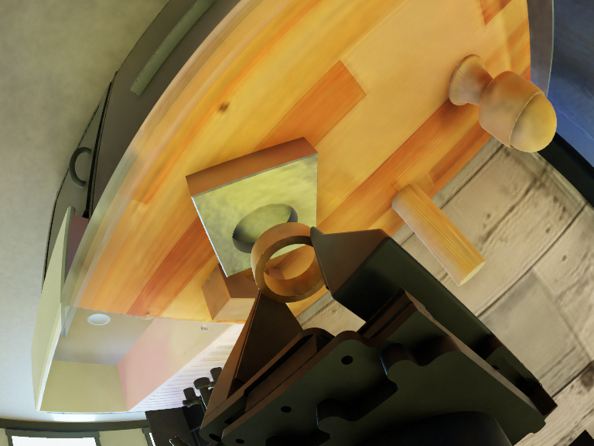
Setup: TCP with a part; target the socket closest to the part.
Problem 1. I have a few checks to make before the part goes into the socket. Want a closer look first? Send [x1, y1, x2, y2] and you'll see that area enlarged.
[170, 150, 330, 310]
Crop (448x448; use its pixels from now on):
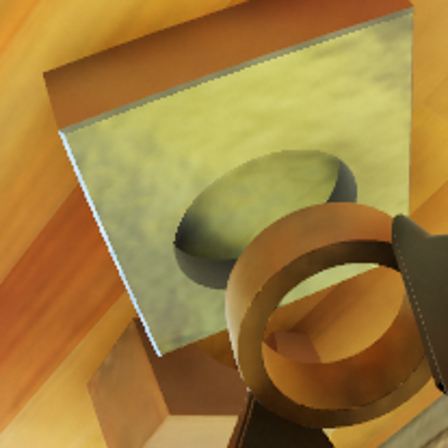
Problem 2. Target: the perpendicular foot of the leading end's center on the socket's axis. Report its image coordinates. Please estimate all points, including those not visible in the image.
(311, 307)
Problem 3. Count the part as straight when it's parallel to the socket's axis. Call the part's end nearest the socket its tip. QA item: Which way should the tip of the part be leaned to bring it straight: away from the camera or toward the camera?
The tip should be leaned 25° toward the camera.
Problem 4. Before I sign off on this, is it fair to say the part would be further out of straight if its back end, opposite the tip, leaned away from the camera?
No
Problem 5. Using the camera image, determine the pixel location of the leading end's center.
(328, 297)
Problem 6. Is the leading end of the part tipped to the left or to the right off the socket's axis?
Right
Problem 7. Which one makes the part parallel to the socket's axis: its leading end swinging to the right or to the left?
Left
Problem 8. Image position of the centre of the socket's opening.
(268, 224)
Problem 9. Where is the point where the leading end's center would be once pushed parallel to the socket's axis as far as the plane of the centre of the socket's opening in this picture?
(283, 215)
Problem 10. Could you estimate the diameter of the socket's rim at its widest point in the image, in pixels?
197 px
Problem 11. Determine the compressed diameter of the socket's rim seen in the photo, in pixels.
120 px
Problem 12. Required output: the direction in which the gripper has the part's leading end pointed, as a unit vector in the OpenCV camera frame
[-0.27, -0.41, 0.87]
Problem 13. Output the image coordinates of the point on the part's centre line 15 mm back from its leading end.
(348, 340)
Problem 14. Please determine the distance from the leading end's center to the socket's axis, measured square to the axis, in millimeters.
3.7 mm
